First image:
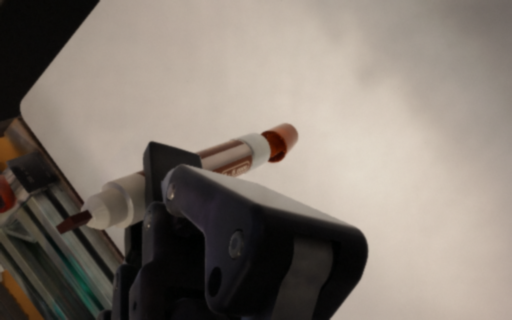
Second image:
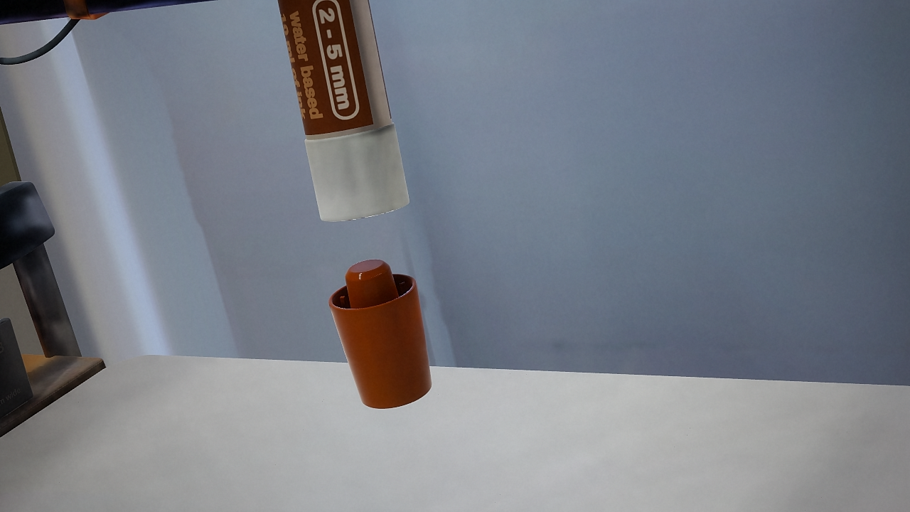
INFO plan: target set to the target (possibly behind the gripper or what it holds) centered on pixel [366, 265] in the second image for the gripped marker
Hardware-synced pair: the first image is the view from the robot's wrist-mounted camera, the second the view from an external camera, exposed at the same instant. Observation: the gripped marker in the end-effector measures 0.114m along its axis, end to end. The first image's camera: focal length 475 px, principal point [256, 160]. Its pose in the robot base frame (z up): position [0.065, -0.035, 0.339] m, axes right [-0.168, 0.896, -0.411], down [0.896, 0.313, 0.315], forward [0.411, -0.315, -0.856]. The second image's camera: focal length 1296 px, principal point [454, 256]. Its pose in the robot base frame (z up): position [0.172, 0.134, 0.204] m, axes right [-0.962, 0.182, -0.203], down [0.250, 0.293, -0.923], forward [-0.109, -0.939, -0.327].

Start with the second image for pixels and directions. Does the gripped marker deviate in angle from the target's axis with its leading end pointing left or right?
Left
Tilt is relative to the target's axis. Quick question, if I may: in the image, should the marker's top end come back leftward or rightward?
It should come back 2° leftward.
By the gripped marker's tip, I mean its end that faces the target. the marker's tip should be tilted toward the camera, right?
no
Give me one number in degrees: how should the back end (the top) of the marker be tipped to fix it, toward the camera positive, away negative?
+8°
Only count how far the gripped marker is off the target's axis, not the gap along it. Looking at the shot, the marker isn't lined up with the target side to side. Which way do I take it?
Left
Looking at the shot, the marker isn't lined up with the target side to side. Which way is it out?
Right
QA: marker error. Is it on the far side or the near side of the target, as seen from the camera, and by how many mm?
Far side, 2.8 mm
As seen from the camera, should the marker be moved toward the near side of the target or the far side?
near
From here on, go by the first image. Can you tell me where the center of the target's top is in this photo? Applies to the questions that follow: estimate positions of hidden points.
[267, 150]
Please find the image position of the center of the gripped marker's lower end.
[255, 149]
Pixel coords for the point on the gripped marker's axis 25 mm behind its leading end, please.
[227, 161]
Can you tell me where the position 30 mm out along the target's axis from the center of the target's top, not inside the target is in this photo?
[242, 168]
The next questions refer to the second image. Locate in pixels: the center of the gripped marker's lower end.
[365, 211]
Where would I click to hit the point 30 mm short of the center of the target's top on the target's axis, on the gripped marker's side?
[330, 121]
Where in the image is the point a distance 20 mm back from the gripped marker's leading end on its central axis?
[345, 111]
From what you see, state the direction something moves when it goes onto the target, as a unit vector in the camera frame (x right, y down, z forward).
[0.20, 0.92, 0.33]
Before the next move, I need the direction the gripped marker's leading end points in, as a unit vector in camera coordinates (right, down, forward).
[0.18, 0.97, 0.19]
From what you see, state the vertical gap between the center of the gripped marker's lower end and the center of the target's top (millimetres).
10.2
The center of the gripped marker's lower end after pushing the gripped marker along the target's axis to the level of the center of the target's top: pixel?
[376, 258]
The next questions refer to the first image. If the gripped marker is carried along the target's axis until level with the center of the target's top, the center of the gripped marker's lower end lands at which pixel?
[263, 144]
